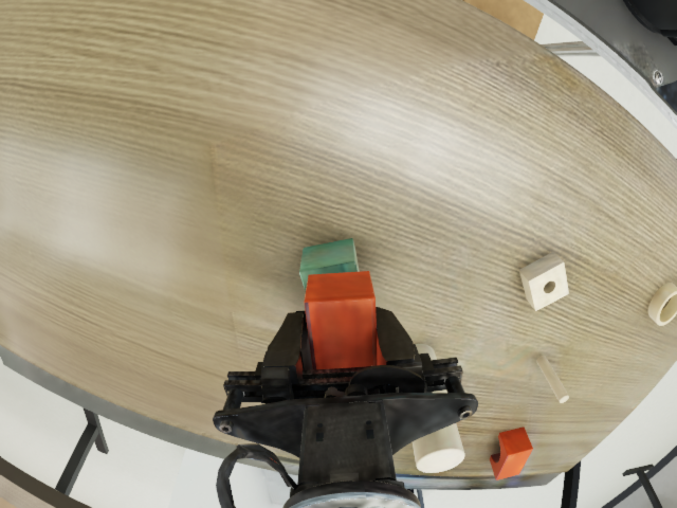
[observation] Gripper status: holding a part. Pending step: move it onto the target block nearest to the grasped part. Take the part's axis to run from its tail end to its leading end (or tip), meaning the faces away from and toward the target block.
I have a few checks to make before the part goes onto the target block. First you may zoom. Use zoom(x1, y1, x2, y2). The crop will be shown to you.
zoom(240, 230, 410, 400)
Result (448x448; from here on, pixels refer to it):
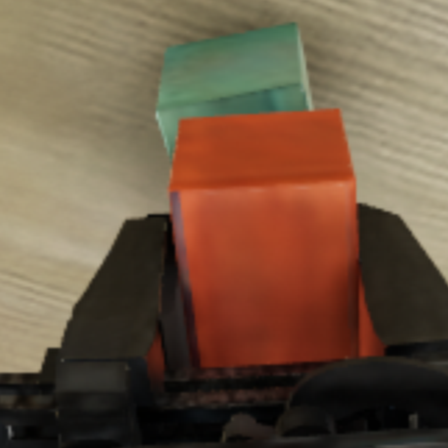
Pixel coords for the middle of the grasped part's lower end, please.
(270, 248)
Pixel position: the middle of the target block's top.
(260, 215)
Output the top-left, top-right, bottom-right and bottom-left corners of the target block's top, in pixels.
(152, 111), (304, 81), (354, 304), (224, 326)
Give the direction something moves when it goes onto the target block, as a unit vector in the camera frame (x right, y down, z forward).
[-0.01, -0.46, 0.89]
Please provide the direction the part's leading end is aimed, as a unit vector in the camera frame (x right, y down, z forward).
[-0.01, -0.32, 0.95]
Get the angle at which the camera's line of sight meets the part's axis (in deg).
30.0°
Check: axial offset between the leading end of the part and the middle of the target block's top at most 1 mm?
no
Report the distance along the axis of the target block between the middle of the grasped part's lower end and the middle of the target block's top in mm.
12 mm
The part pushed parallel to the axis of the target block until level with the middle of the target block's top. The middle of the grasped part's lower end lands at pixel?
(269, 214)
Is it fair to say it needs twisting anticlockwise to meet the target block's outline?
Yes
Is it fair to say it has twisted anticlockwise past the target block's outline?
No
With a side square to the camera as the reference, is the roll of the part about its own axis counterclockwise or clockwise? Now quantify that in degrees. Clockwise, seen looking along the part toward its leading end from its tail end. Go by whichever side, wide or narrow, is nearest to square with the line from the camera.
counterclockwise, 2.1°
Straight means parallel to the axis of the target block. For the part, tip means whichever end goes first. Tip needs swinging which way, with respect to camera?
Toward the camera.
